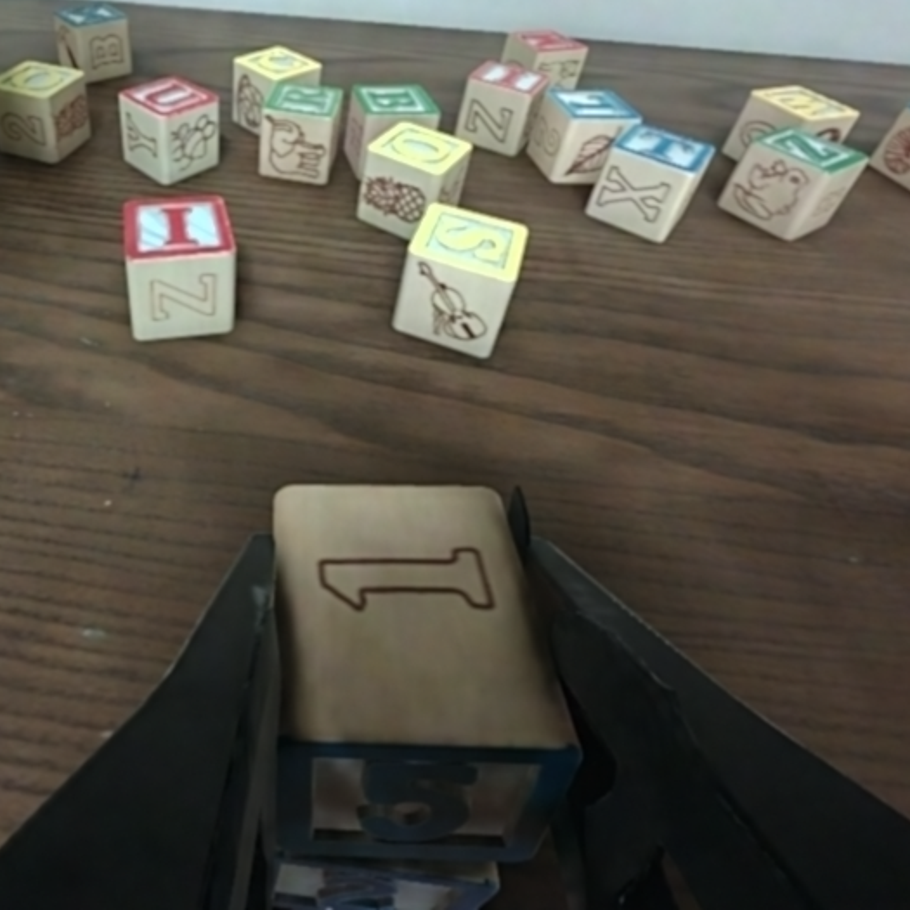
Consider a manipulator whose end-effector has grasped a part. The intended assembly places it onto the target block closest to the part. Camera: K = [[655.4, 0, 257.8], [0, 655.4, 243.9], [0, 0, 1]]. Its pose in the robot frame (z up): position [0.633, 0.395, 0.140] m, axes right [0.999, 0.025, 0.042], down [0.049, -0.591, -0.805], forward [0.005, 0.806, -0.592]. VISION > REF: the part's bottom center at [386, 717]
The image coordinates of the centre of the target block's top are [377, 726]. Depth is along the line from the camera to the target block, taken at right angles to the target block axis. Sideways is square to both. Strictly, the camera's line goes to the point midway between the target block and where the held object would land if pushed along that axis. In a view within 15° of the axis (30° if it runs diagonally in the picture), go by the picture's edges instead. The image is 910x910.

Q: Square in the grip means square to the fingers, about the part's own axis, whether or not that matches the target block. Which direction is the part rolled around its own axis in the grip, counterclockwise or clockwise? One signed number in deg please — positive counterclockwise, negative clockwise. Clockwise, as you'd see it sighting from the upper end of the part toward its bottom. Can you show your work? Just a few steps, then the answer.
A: Across its bottom, its midline runs from [279, 714] to [495, 720]
Square in the fingers, that would run from [279, 709] to [496, 724]
So it's rolled about 2° counterclockwise
=> 2

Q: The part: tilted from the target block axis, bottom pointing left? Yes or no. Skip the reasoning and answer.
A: no

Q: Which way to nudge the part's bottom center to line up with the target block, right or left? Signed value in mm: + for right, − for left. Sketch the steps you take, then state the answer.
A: Bottom at [386, 717], target block at [377, 726]
Gap along the axis ≈ 3.7 mm
Pushed straight on, it lands at [382, 726]
Its miss has a component of 4.5 px right
Scale that way ≈ 7.92 px/mm
Offset = 4.5 / 7.92 = 0.6 mm
=> -0.6

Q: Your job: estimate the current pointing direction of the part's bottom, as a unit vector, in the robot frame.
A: [0.08, -0.08, -0.99]

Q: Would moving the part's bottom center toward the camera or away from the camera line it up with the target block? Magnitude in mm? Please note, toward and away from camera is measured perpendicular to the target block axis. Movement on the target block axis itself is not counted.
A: toward, 0.4 mm

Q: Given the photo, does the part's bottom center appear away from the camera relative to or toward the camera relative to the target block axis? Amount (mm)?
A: away, 0.4 mm

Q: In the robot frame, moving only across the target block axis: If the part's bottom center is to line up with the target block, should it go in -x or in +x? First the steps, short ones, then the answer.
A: Move right ≈ -0.6 mm, along [0.86, -0.52, 0.00]
Move away from the camera ≈ -0.4 mm, along [0.52, 0.86, 0.00]
x: -0.6 × 0.86 + -0.4 × 0.52 = -0.7 mm
=> -x

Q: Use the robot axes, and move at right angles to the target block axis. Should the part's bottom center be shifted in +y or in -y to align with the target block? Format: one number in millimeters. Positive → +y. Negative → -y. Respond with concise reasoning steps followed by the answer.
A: Move right ≈ -0.6 mm, along [0.86, -0.52, 0.00]
Move away from the camera ≈ -0.4 mm, along [0.52, 0.86, 0.00]
y: -0.6 × -0.52 + -0.4 × 0.86 = 0.0 mm
=> 0.0

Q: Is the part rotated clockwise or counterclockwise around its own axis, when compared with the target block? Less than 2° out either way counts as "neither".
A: counterclockwise

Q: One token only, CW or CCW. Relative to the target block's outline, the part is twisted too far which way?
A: CCW

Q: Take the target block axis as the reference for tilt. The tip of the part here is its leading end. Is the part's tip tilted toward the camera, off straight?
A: Yes.

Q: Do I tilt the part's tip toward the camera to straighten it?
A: No.

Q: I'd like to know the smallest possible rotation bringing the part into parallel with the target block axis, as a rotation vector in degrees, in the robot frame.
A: [5, 5, 0]
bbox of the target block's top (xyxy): [269, 604, 500, 889]
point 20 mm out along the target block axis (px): [401, 667]
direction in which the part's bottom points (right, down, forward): [0.04, 0.85, 0.52]
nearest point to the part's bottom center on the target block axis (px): [381, 717]
